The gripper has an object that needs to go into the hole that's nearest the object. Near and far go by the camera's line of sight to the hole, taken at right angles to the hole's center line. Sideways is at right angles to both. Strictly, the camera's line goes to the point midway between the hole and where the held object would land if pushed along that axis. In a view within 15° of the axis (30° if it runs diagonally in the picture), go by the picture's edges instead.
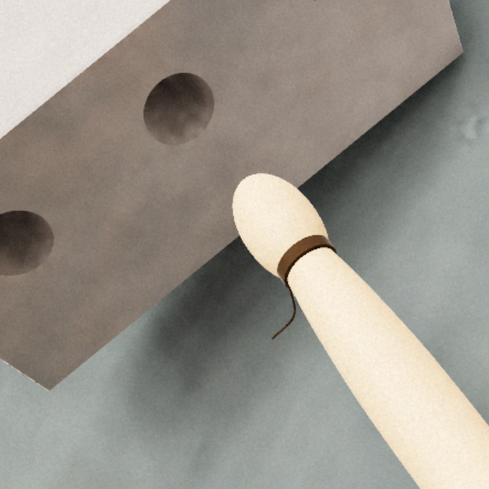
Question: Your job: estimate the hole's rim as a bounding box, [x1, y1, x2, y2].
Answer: [143, 72, 214, 145]
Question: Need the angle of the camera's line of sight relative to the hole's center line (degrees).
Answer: 40 deg
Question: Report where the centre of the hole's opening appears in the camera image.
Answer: [179, 110]
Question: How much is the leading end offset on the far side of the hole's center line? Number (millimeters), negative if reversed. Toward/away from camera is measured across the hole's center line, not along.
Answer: -2.0
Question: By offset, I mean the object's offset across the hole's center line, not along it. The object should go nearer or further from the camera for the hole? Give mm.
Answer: Further, 2.0 mm.
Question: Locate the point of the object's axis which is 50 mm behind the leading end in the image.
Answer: [399, 384]
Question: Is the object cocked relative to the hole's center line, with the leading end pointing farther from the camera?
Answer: no
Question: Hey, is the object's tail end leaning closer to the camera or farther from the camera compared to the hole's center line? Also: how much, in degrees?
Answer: farther, 9 deg
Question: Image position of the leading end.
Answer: [247, 183]
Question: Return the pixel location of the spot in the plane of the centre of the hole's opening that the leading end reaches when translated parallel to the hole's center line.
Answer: [175, 102]
